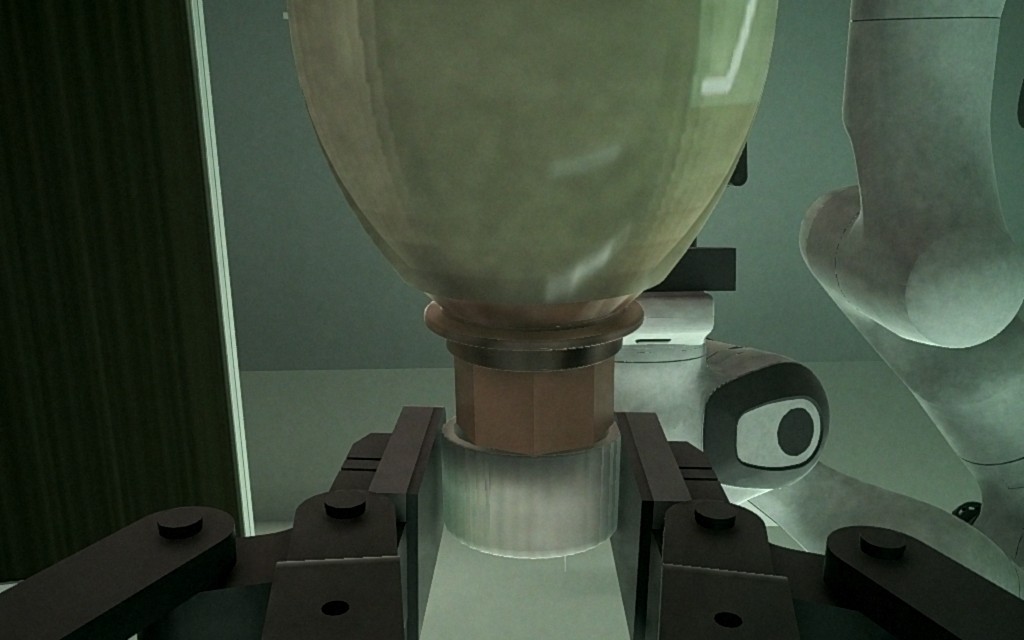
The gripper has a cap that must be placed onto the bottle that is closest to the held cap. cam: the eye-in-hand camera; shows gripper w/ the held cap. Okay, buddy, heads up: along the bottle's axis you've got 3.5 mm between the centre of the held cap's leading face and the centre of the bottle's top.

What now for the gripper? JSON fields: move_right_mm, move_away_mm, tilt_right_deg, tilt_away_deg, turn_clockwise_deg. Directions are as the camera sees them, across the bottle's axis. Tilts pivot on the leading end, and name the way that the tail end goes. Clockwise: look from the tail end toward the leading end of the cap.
{"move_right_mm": 0.6, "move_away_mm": -6.7, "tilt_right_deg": 1, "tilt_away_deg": 6, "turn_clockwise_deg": 0}

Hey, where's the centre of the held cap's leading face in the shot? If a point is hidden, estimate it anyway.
(531, 427)

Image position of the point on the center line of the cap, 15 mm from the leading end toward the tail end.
(531, 517)

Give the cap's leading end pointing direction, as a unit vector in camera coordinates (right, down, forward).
[0.00, -0.99, -0.17]

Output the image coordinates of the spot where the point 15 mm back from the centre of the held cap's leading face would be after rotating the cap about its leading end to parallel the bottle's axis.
(531, 513)

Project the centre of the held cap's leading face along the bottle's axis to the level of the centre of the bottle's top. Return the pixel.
(531, 406)

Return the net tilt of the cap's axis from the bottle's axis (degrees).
6 degrees
